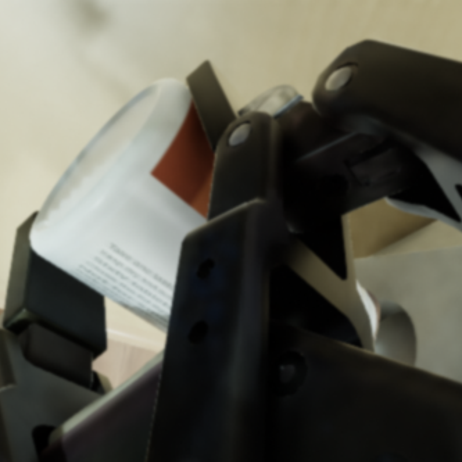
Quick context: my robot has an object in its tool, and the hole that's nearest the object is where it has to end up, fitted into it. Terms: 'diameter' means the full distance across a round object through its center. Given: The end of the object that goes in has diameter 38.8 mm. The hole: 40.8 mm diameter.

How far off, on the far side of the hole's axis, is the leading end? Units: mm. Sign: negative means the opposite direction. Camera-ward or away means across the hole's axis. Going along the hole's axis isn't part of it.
-3
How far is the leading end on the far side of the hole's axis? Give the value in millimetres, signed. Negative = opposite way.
-3
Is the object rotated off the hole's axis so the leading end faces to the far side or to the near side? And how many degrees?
3° to the far side
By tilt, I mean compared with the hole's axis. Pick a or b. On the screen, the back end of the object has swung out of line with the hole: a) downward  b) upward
b
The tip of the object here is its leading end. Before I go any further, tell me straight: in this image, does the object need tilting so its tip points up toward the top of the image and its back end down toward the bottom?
Yes
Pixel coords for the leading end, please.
(330, 337)
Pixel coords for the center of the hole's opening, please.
(368, 356)
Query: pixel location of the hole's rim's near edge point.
(412, 373)
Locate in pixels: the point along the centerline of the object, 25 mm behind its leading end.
(277, 296)
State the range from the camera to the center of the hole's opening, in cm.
18.4 cm
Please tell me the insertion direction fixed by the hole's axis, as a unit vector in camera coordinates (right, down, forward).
[0.77, 0.37, 0.52]
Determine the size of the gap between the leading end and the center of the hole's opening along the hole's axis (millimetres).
20
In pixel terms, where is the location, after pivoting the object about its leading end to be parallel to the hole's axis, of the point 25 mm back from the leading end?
(266, 314)
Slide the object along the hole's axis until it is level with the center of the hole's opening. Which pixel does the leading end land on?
(376, 354)
